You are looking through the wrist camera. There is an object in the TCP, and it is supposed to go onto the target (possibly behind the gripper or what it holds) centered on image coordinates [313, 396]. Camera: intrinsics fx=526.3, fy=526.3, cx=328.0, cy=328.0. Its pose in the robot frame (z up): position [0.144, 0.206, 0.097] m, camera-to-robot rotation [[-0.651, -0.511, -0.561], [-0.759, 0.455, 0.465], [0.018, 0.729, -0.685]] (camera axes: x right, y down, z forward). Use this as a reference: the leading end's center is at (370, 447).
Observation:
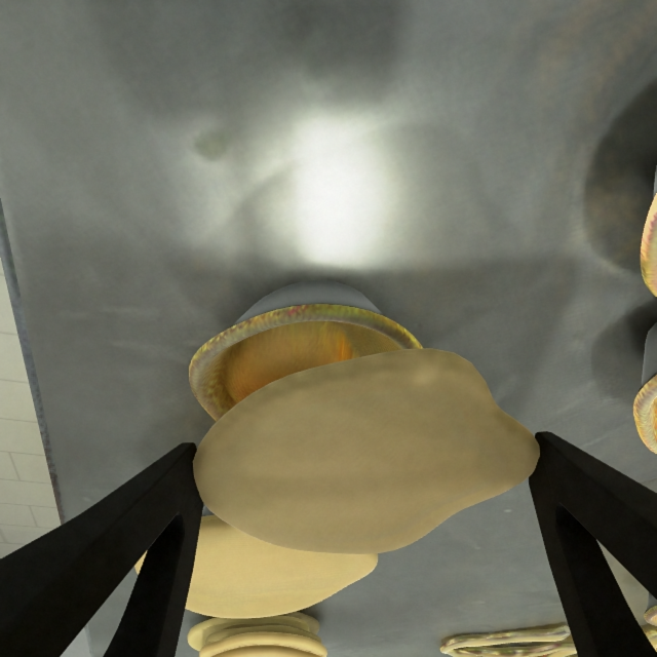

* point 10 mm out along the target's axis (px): (313, 436)
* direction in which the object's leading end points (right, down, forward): [0.00, -0.72, 0.70]
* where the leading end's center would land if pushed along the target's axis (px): (366, 406)
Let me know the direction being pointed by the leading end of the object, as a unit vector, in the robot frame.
[-0.03, 0.00, -1.00]
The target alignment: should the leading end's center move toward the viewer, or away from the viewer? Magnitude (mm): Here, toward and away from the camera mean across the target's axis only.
toward, 4.5 mm
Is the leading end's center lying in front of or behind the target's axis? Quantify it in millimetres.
behind, 4.5 mm
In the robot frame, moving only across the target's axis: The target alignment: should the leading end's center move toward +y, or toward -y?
+y
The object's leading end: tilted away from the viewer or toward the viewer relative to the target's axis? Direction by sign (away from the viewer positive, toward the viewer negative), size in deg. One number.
1
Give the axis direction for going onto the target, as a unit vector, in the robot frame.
[0.00, 0.00, -1.00]
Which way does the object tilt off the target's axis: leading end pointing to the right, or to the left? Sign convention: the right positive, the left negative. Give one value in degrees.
1
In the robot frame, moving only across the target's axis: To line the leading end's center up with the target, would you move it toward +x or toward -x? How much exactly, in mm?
+x, 10.8 mm
